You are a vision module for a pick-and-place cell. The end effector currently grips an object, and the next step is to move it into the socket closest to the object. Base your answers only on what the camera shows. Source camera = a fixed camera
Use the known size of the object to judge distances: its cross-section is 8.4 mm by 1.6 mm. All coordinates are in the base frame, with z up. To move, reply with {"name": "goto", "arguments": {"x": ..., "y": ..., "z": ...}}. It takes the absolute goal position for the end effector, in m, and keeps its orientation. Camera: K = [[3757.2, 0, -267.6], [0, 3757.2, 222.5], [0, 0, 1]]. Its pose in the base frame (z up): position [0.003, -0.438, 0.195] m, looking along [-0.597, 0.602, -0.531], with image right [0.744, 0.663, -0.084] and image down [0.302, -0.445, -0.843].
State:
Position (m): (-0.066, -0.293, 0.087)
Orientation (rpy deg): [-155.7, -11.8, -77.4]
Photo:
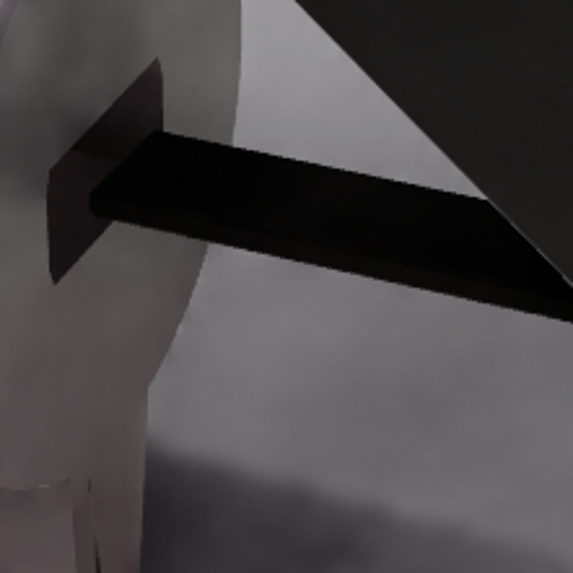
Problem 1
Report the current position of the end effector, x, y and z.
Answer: (-0.066, -0.293, 0.087)
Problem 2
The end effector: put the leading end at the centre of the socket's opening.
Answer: {"name": "goto", "arguments": {"x": -0.067, "y": -0.293, "z": 0.087}}
